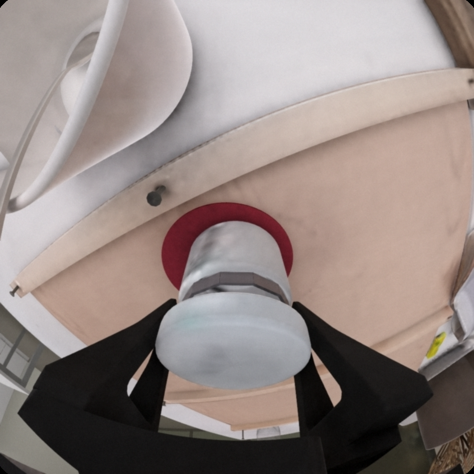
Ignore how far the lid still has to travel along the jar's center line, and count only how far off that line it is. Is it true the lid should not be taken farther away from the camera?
No
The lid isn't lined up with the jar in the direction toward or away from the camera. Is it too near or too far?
Too near
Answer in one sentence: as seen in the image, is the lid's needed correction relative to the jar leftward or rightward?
Its needed correction is rightward.
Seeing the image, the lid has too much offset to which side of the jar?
The left
